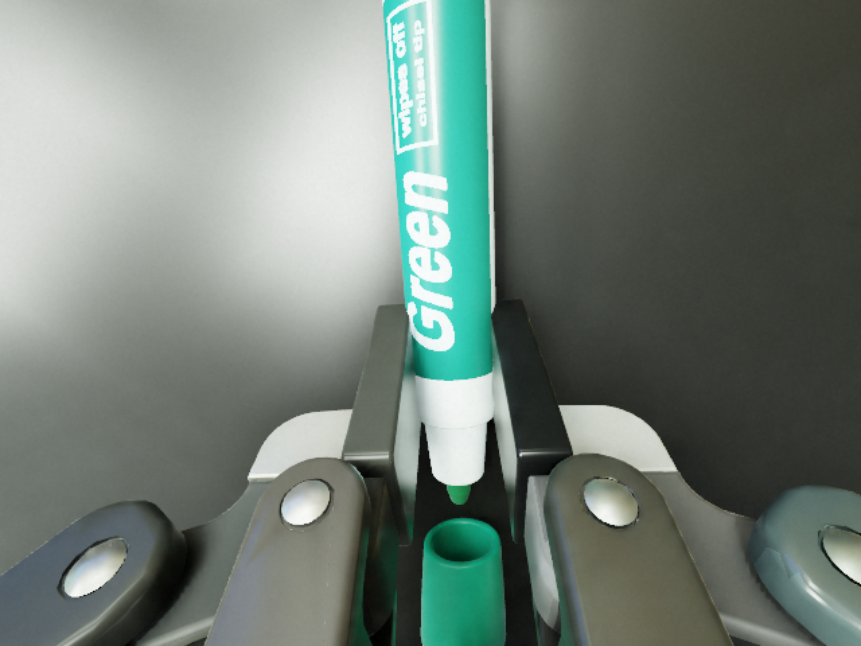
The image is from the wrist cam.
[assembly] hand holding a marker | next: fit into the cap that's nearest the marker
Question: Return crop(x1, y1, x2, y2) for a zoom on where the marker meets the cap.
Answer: crop(260, 260, 620, 620)
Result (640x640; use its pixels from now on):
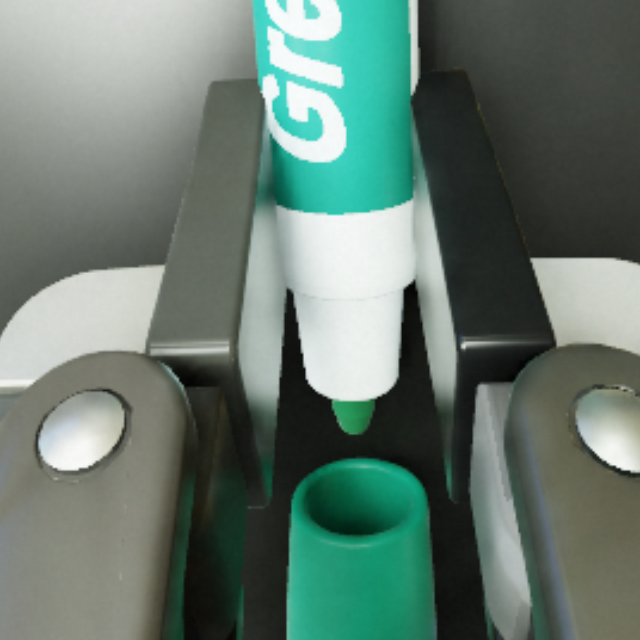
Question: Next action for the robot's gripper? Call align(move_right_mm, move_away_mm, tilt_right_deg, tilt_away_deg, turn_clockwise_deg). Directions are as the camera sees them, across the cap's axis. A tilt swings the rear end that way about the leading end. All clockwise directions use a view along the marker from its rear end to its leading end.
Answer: align(-0.1, -3.0, -1, 5, 0)
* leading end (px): [354, 427]
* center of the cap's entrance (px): [358, 497]
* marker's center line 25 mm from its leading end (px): [345, 235]
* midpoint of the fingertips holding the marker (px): [341, 142]
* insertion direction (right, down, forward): [0.08, 0.99, 0.10]
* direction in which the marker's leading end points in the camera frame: [0.06, 0.98, 0.19]
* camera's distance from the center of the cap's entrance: 9.4 cm
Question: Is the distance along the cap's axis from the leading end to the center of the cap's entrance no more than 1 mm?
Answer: no
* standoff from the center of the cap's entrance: 0.70 cm
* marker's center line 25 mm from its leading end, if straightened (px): [340, 229]
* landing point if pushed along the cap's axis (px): [358, 481]
